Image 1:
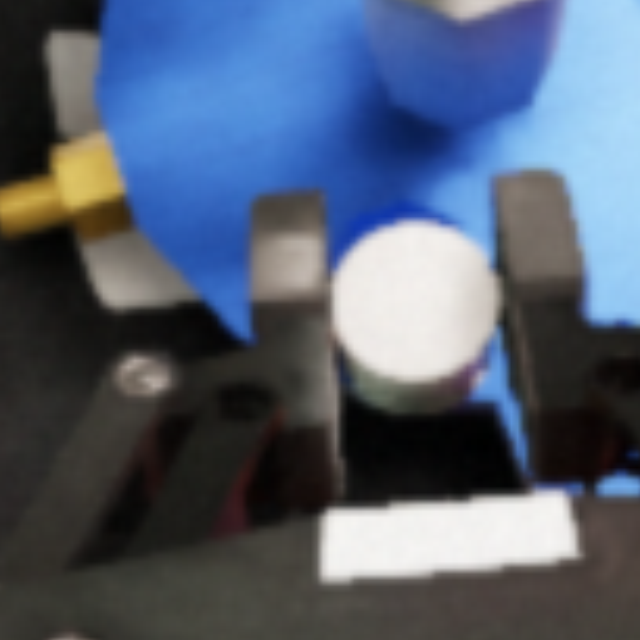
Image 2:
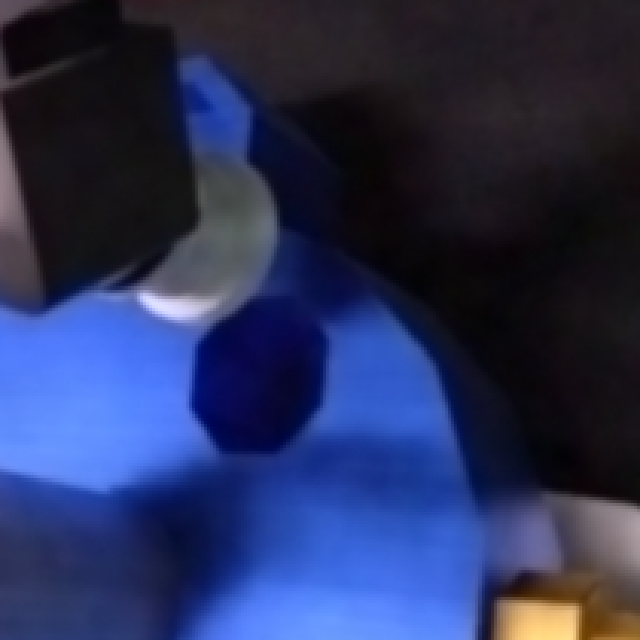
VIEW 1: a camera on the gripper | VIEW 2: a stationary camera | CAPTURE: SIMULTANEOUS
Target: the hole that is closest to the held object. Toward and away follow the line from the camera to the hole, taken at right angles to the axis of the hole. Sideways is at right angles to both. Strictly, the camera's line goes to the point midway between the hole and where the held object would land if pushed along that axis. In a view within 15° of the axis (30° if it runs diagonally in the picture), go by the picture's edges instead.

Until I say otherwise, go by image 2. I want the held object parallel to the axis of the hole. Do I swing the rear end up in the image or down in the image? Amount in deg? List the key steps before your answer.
Leading end at [215, 244]
10 mm back along its center line: [155, 218]
If it were straight, that would be at [158, 213]
The difference has a component of 5.5 px down in the image
At about 10.03 px/mm, that's 5.5 / 10.03 = 0.5 mm
Its rear end leans asin(0.5 / 10) = 3° that way, so its leading end points up in the image
Answer: up, 3°
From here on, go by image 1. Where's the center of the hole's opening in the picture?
[402, 273]
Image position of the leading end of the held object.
[417, 346]
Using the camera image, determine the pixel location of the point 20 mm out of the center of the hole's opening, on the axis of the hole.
[397, 249]
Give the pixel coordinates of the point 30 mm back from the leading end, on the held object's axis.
[415, 302]
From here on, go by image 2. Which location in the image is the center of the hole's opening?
[256, 375]
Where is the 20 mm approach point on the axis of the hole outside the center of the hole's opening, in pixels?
[149, 332]
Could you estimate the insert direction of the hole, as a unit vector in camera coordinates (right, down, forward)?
[0.54, 0.15, 0.83]
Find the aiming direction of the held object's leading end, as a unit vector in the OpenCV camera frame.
[0.57, 0.10, 0.82]
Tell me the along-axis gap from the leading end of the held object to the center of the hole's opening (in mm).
13.0 mm
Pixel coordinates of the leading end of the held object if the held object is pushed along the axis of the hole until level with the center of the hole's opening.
[280, 278]
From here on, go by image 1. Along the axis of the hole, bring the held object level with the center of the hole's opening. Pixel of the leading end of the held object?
[419, 356]
